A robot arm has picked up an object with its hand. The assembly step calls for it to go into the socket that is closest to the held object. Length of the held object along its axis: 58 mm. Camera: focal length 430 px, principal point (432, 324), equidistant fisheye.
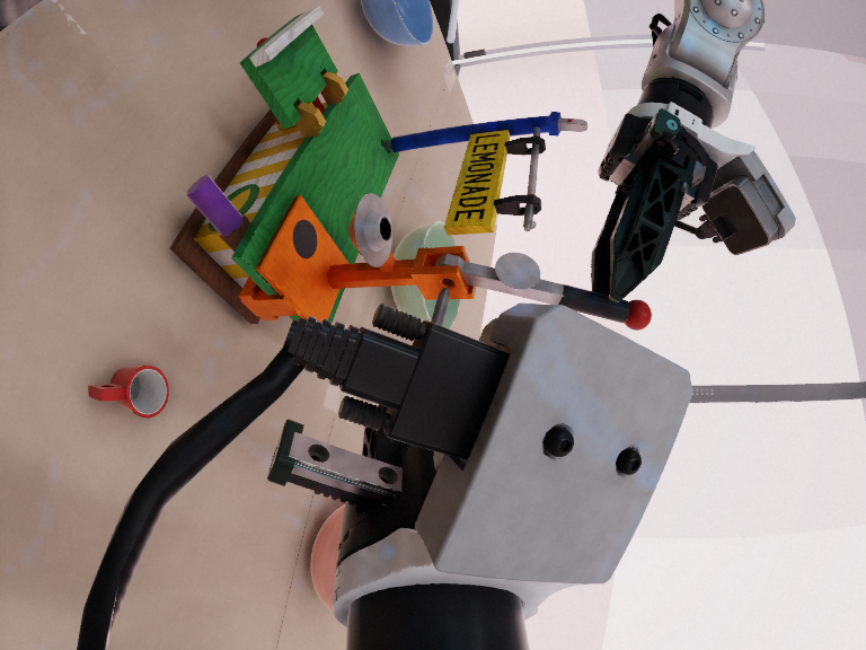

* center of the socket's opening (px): (448, 283)
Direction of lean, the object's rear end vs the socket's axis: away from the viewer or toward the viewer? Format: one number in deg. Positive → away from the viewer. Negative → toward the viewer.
+5.5
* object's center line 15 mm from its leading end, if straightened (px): (440, 313)
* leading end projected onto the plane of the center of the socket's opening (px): (447, 283)
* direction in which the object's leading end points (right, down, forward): [0.25, -0.88, 0.40]
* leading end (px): (446, 289)
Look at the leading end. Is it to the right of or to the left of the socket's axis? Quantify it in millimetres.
0 mm
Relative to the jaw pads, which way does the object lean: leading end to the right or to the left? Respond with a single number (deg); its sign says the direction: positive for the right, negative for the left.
-0.1
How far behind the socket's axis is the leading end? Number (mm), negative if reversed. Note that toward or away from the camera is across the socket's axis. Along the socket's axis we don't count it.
0
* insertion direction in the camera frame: [0.22, -0.85, 0.48]
